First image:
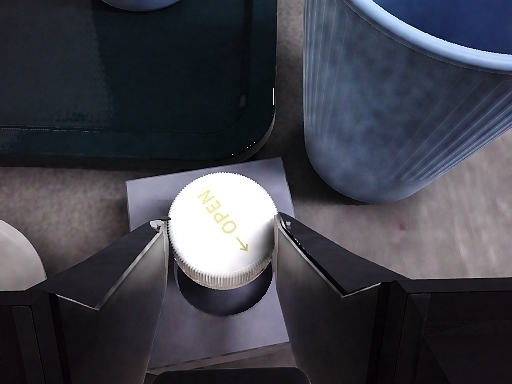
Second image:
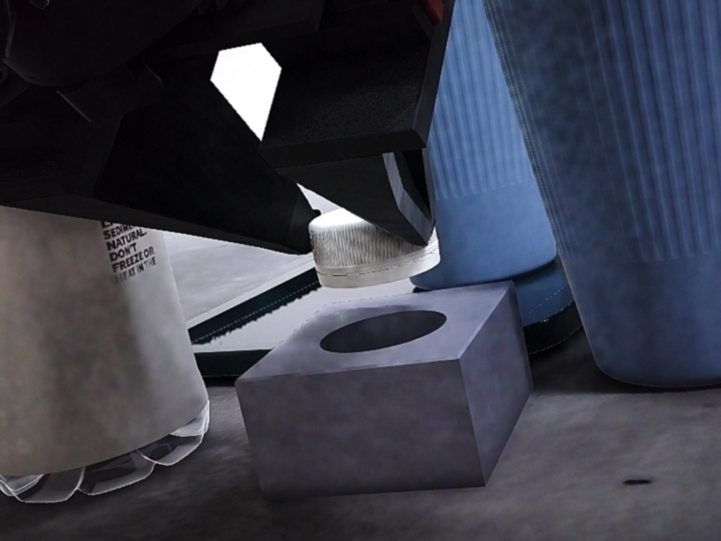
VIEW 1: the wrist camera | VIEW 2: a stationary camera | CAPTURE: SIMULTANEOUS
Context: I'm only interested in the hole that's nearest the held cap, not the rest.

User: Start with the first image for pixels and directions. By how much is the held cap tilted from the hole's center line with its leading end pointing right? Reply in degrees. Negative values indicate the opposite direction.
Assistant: -1
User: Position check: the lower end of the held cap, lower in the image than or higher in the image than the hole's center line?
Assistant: higher
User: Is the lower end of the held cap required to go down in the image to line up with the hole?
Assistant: yes
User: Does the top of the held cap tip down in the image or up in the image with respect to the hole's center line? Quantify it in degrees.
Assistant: 0°
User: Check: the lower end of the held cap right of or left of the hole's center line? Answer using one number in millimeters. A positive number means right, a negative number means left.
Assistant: 0.2
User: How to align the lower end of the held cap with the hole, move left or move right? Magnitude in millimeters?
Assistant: left, 0.2 mm
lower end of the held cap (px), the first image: (223, 238)
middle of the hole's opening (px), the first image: (224, 264)
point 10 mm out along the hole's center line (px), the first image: (223, 256)
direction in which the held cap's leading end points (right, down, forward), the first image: [-0.05, 0.38, 0.92]
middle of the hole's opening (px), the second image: (382, 330)
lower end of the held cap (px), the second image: (379, 271)
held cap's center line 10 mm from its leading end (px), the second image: (372, 231)
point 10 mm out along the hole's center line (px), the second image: (374, 291)
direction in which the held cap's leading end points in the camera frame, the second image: [0.19, 0.96, 0.21]
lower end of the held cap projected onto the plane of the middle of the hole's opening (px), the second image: (391, 325)
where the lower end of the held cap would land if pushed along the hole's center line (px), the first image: (225, 251)
